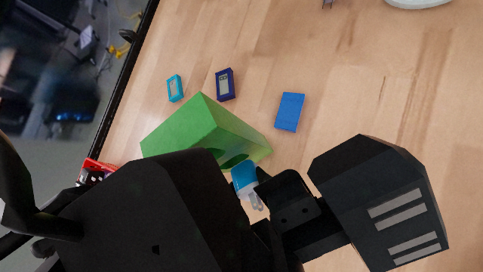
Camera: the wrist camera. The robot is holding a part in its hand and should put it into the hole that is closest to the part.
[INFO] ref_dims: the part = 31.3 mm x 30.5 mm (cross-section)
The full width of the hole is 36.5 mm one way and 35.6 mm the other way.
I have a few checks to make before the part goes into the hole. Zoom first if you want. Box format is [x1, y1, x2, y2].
[180, 120, 290, 230]
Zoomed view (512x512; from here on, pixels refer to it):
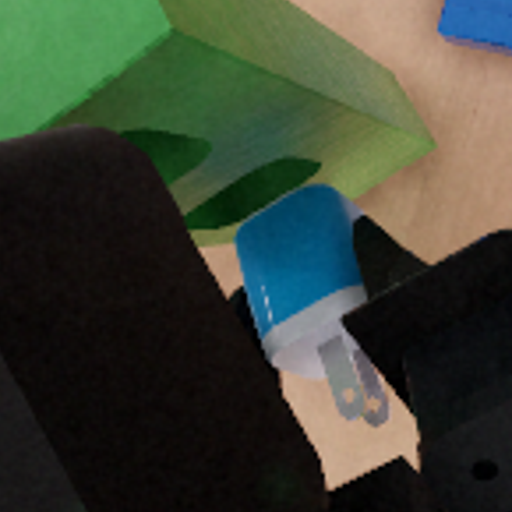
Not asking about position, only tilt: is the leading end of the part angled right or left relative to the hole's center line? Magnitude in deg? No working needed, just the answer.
right, 7°
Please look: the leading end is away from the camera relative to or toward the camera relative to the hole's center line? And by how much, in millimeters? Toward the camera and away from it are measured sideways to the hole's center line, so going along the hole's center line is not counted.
Hard to tell from this view: somewhere between 4.0 mm toward and 11.0 mm away. I'd look again from closer, or from another side.
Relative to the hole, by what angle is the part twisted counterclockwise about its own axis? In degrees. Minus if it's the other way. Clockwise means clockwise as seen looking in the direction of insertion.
-2
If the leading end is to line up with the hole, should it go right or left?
left
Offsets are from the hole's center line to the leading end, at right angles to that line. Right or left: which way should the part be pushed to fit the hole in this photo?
It should be pushed to the left.
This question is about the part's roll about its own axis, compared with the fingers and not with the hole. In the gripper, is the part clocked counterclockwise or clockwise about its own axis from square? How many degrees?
counterclockwise, 2°
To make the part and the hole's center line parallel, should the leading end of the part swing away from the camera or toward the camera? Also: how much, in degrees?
toward, 20°
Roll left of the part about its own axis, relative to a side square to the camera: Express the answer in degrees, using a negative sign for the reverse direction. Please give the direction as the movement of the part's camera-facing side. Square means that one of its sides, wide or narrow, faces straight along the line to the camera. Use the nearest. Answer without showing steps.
+21
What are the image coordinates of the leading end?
(297, 220)
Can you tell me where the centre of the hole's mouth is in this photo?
(251, 195)
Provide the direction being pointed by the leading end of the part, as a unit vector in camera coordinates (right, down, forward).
[-0.29, -0.69, 0.67]
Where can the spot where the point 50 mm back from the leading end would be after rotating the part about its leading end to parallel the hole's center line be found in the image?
(396, 412)
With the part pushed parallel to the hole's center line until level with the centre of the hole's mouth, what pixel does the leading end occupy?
(279, 184)
